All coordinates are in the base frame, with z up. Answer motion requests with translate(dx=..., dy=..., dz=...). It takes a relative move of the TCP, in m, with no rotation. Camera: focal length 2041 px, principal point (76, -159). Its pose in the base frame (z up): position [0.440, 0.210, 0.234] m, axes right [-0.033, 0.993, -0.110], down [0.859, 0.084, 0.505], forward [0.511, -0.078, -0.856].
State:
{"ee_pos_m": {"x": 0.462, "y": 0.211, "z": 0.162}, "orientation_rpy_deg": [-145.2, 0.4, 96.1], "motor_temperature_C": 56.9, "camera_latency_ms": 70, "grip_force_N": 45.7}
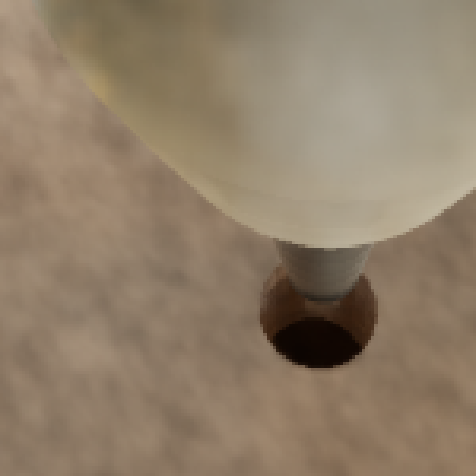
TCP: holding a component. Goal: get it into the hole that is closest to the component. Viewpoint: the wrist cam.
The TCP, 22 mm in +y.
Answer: translate(dx=0.000, dy=0.022, dz=0.000)
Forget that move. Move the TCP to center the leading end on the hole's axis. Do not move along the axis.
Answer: translate(dx=-0.001, dy=0.000, dz=-0.002)
